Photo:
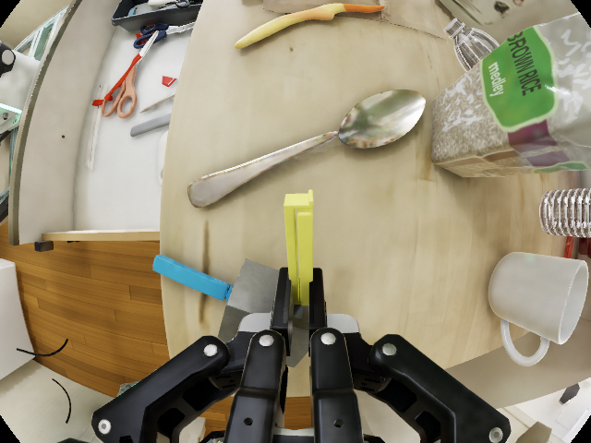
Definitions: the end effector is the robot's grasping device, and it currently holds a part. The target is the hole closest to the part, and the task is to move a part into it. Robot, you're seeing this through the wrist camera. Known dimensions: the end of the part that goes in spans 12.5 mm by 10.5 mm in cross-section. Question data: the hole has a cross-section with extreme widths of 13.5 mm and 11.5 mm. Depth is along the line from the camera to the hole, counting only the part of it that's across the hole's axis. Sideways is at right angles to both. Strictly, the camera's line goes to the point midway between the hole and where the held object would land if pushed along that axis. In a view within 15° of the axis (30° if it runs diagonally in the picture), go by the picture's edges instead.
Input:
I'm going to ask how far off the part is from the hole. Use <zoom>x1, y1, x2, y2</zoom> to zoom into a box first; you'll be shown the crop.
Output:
<zoom>230, 220, 360, 350</zoom>
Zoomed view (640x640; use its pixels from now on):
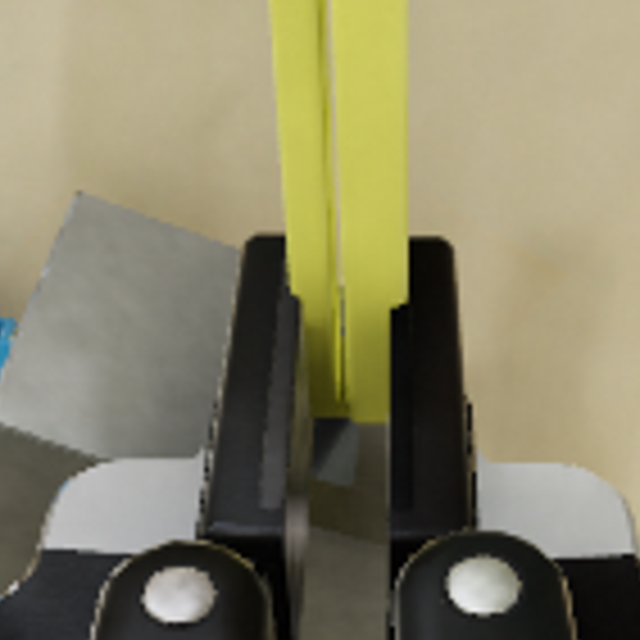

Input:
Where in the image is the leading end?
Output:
(353, 389)

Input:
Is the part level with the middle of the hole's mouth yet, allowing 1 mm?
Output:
no

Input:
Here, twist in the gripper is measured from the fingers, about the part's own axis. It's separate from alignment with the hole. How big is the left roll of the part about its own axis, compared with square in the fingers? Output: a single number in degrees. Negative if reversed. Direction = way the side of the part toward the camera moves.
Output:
0

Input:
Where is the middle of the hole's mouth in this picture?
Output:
(308, 427)

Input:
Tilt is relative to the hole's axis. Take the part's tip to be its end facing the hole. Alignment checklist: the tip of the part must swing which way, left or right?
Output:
left

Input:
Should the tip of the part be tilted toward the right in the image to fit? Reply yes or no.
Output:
no

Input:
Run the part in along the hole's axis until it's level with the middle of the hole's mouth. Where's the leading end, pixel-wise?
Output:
(321, 442)

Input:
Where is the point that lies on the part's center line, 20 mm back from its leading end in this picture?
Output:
(348, 243)

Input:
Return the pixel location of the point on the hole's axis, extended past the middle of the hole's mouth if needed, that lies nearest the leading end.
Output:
(339, 373)

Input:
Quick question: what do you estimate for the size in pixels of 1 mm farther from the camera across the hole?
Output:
6.6

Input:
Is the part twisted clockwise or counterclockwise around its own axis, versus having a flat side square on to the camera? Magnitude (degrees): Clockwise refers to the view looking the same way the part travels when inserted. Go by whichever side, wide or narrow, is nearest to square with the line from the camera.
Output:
2° clockwise

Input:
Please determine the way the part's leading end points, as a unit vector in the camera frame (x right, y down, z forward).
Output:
[0.04, 0.87, 0.50]

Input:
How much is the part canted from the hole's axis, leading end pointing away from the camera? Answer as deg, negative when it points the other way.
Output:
9

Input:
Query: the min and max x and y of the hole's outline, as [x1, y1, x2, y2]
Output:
[253, 377, 360, 486]

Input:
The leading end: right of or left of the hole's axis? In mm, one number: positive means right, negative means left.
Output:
2.1
